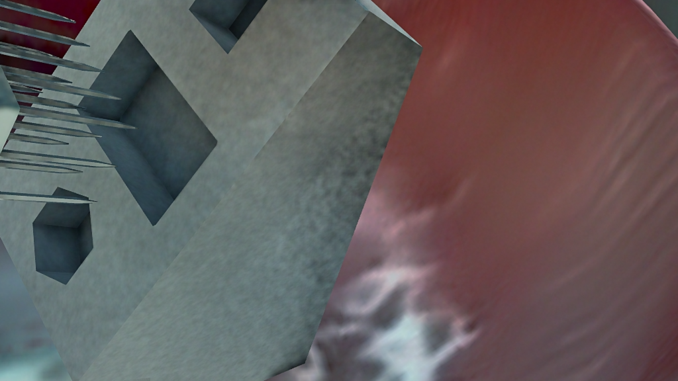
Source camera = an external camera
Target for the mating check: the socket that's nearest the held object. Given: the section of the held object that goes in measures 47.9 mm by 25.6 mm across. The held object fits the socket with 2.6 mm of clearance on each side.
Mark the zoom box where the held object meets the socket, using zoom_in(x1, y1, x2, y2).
zoom_in(0, 0, 340, 340)
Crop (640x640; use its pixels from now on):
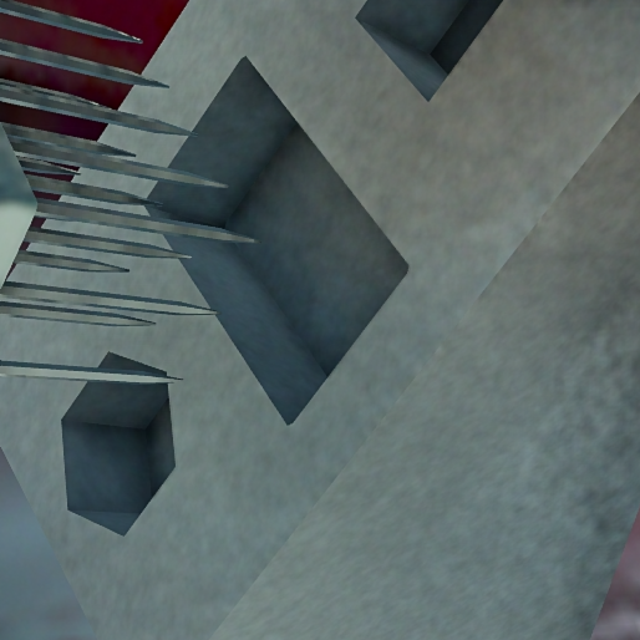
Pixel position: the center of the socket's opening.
(265, 233)
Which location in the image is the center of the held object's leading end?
(162, 204)
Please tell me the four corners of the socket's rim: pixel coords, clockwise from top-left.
(244, 53), (411, 268), (289, 428), (142, 203)
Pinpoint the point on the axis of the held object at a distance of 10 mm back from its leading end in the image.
(92, 193)
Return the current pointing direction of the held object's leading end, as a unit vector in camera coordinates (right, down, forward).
[0.67, 0.07, 0.74]
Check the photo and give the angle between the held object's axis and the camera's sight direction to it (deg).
62
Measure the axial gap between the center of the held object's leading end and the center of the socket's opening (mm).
19
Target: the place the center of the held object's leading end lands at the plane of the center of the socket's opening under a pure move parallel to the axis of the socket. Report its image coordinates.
(266, 234)
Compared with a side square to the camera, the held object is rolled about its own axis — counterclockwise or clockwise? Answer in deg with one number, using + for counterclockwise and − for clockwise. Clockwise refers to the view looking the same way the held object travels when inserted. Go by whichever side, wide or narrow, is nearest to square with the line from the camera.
-33
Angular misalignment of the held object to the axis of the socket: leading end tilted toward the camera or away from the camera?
Toward
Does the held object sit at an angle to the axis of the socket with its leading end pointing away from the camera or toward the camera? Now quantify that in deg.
8 degrees toward
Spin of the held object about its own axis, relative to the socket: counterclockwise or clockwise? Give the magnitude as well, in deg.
1 degree clockwise
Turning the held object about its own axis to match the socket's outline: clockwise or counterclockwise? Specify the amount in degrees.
1 degree counterclockwise
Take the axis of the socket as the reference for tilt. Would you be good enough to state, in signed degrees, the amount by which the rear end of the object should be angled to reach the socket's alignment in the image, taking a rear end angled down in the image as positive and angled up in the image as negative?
-6°
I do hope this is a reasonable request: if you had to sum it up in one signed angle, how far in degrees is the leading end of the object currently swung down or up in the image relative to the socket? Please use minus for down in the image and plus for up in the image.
+6°
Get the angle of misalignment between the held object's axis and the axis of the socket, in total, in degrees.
10
